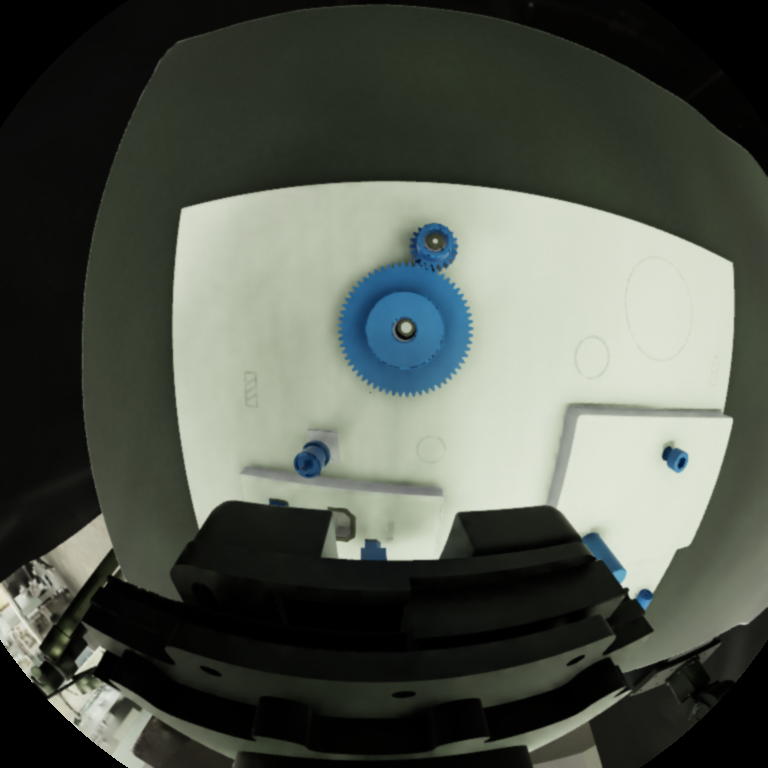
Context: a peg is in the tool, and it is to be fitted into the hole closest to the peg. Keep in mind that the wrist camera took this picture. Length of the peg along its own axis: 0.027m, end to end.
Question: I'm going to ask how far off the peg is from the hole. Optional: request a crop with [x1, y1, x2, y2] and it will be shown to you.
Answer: [300, 470, 450, 620]
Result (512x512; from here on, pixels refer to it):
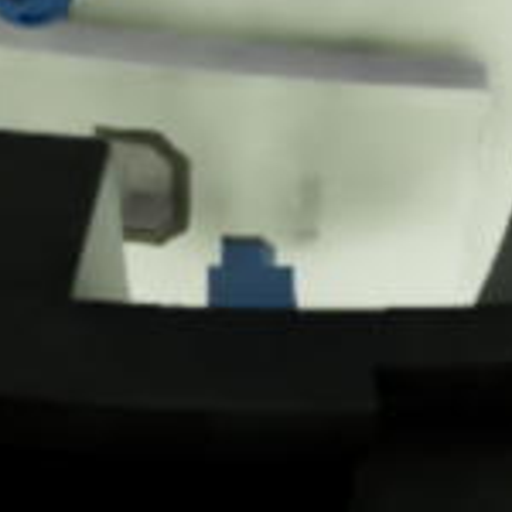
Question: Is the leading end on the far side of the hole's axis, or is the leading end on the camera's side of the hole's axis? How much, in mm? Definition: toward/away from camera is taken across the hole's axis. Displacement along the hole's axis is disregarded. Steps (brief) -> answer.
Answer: Leading end at (247, 277), hole at (142, 190)
Gap along the axis ≈ 13.0 mm
Pushed straight in, it lands at (257, 228)
Its miss has a component of 6.2 px away from the camera
Scale that way ≈ 4.63 px/mm
Offset = 6.2 / 4.63 = 1.3 mm
=> 1.3 mm to the far side
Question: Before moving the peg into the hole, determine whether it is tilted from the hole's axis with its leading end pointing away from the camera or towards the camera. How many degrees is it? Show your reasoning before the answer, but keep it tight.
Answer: Leading end at (247, 277)
10 mm back along its center line: (248, 317)
If it were straight, that would be at (238, 318)
The difference has a component of 2.7 px towards the camera
At about 4.75 px/mm, that's 2.7 / 4.75 = 0.6 mm
Its back end leans asin(0.6 / 10) = 3° that way, so its leading end points away from the camera
=> 3° away
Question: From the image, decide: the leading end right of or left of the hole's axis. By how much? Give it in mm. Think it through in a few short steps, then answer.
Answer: Leading end at (247, 277), hole at (142, 190)
Gap along the axis ≈ 13.0 mm
Pushed straight in, it lands at (257, 228)
Its miss has a component of 121.3 px right
Scale that way ≈ 6.09 px/mm
Offset = 121.3 / 6.09 = 19.9 mm
=> 19.9 mm right
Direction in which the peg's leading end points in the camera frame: [-0.04, -0.15, 0.99]
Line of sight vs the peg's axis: 39°
